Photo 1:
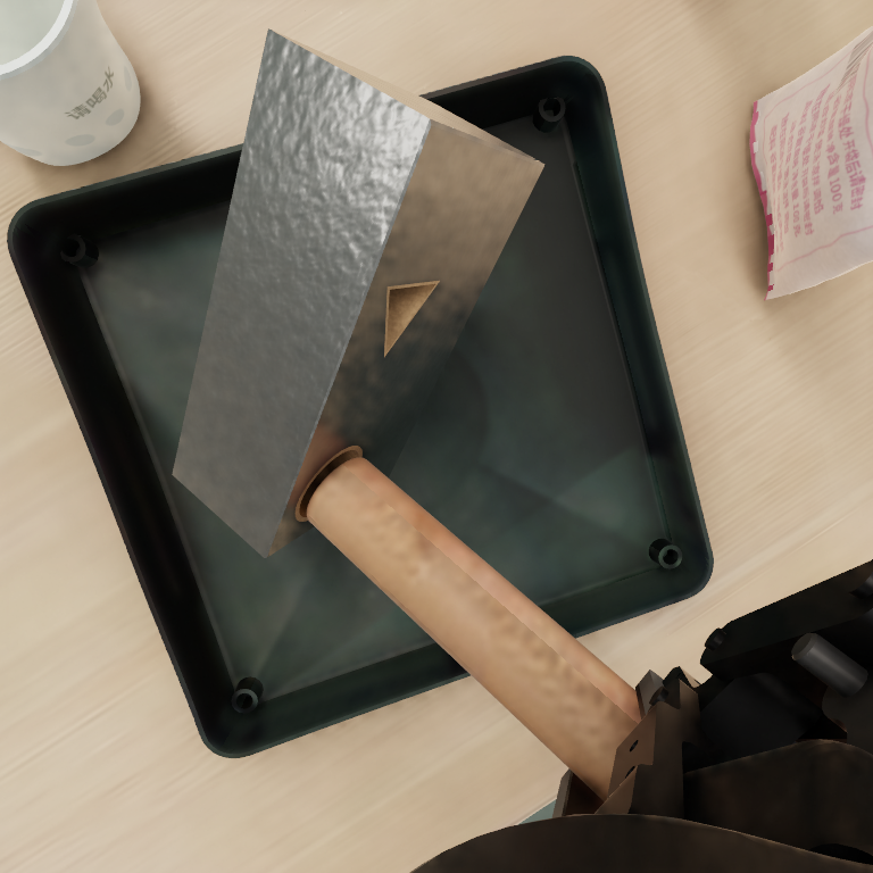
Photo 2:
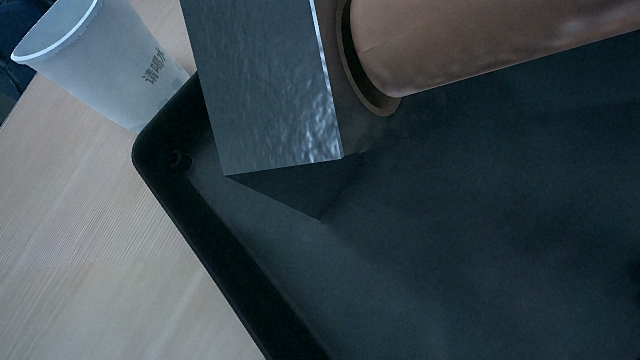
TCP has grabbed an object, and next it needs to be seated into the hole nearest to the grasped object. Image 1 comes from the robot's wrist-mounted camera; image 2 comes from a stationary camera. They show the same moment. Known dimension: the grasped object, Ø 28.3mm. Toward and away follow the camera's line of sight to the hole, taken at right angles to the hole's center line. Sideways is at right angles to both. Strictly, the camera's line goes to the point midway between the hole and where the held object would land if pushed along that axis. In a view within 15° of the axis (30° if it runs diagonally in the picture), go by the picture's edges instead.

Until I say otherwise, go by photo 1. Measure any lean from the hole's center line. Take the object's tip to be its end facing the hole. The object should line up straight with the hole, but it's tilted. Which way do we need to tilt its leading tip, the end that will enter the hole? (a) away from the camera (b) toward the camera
b
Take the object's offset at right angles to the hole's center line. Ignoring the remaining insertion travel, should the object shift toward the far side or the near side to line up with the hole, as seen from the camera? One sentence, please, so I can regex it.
It should shift toward the far side.
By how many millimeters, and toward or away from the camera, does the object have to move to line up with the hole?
2 mm away from the camera.
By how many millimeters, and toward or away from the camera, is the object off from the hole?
2 mm toward the camera.
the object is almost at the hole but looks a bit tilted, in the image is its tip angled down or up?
its tip is angled up.
